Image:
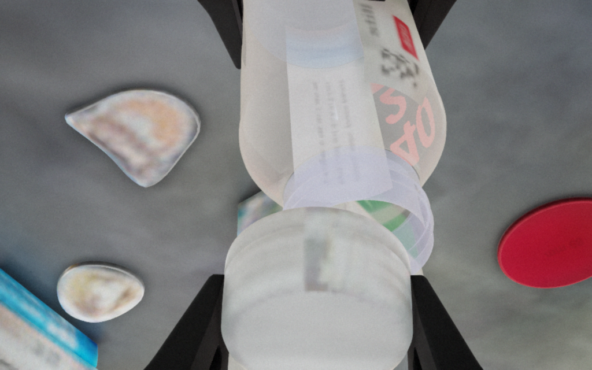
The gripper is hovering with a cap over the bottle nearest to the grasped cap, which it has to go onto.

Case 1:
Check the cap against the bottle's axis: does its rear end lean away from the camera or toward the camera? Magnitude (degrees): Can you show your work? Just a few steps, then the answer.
If it were straight, the cap would be seen about 50° from end-on
It's seen about 49° from end-on
Its rear end leans 50 - 49 = 1° toward the camera, so its leading end points away from the camera
=> Toward, 1 deg

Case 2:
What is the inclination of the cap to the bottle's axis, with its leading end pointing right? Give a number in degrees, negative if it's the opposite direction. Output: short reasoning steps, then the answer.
Leading end at (317, 269)
20 mm back along its center line: (316, 342)
If it were straight, that would be at (324, 343)
The difference has a component of 7.6 px left
At about 4.84 px/mm, that's 7.6 / 4.84 = 1.6 mm
Its rear end leans asin(1.6 / 20) = 5° that way, so its leading end points right
=> 5

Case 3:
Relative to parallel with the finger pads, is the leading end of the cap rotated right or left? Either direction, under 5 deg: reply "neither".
neither

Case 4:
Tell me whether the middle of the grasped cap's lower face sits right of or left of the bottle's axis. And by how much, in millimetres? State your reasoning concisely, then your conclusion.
Leading end at (317, 269), bottle at (359, 250)
Gap along the axis ≈ 5.0 mm
Pushed straight on, it lands at (316, 252)
Its miss has a component of 43.7 px left
Scale that way ≈ 4.28 px/mm
Offset = 43.7 / 4.28 = 10.2 mm
=> Left, 10.2 mm
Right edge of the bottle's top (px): (434, 242)
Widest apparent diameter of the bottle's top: 149 px
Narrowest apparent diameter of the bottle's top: 98 px
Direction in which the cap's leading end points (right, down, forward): [0.04, -0.67, 0.74]
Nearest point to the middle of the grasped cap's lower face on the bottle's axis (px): (362, 266)
